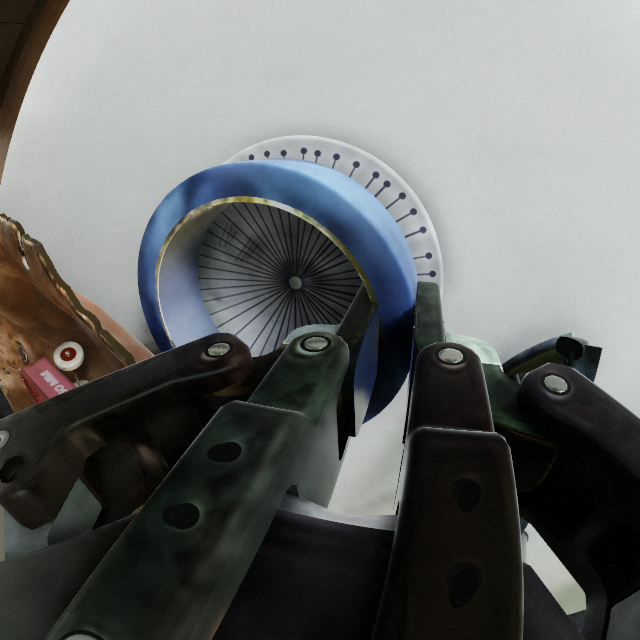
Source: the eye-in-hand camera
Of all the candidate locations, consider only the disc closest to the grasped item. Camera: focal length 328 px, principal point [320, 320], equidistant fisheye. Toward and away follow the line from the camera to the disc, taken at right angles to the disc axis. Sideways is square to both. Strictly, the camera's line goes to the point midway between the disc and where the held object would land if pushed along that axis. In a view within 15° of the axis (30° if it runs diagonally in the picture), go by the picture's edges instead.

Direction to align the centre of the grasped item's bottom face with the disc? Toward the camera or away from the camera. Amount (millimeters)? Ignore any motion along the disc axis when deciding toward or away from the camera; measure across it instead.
Toward, 4.9 mm
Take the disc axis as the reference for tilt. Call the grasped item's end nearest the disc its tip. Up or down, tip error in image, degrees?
Up 3°
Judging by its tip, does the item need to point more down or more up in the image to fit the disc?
down
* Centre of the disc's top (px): [294, 283]
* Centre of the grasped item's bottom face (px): [282, 294]
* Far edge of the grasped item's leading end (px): [218, 354]
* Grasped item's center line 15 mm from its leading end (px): [264, 314]
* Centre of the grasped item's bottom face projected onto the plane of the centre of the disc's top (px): [285, 291]
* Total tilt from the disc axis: 3°
